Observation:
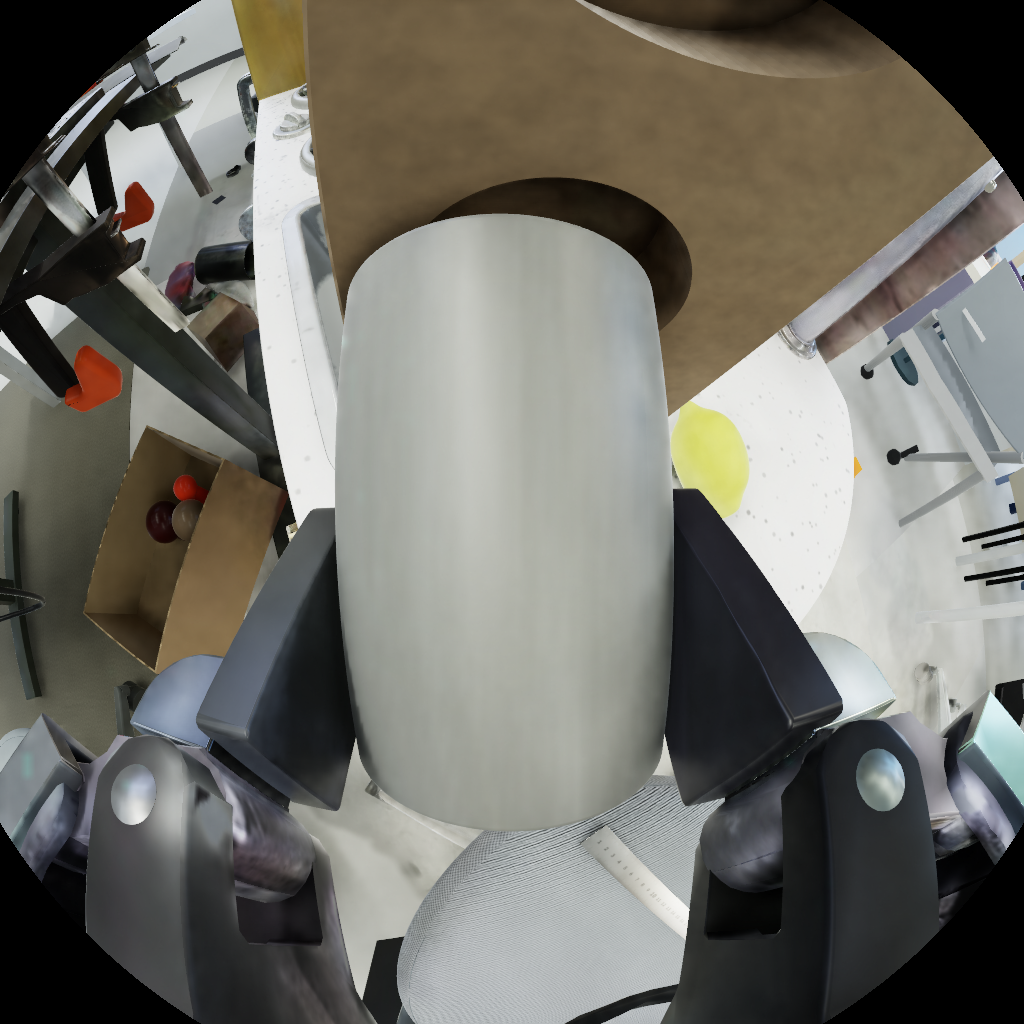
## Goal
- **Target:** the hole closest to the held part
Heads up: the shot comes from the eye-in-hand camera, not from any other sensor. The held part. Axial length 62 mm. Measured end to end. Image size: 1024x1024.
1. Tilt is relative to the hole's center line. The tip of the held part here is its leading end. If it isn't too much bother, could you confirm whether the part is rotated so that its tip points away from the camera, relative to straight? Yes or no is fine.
No

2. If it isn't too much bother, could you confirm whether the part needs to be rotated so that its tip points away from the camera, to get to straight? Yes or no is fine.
Yes

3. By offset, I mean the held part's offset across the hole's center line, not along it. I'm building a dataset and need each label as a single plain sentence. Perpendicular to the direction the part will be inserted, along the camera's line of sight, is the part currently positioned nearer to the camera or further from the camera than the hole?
It is positioned nearer to the camera.

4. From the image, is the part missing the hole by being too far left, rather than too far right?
Yes
